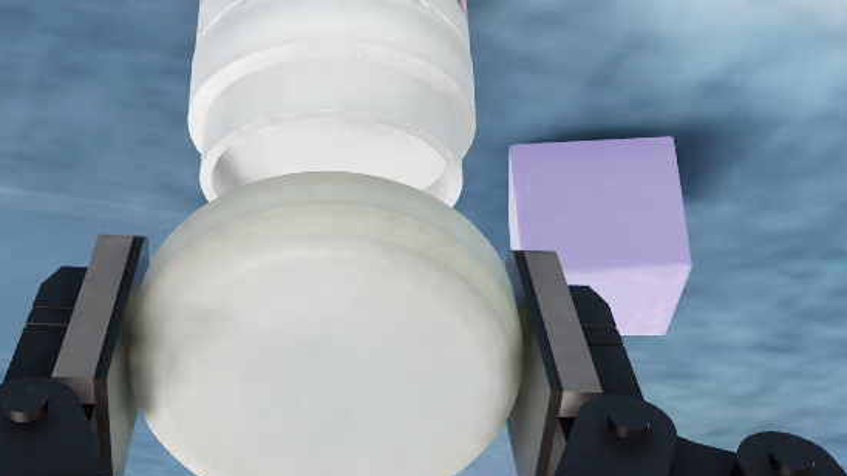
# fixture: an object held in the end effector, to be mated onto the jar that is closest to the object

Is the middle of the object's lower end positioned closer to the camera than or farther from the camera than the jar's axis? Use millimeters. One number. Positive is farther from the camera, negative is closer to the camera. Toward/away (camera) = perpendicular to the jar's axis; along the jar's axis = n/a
-13
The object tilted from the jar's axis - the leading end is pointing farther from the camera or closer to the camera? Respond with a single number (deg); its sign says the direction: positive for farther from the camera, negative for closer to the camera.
25.5
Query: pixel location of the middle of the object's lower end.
(327, 328)
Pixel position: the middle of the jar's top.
(331, 186)
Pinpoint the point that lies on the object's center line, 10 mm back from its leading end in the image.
(327, 374)
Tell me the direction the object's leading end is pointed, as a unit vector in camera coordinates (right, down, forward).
[-0.03, -0.61, 0.79]
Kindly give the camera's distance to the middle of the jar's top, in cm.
20.0 cm
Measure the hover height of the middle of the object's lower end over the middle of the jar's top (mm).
32
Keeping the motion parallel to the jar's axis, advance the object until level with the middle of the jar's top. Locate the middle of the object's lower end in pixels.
(330, 144)
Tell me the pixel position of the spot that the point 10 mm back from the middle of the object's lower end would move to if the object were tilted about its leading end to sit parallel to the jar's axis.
(326, 391)
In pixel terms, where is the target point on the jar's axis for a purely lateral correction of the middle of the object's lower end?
(329, 361)
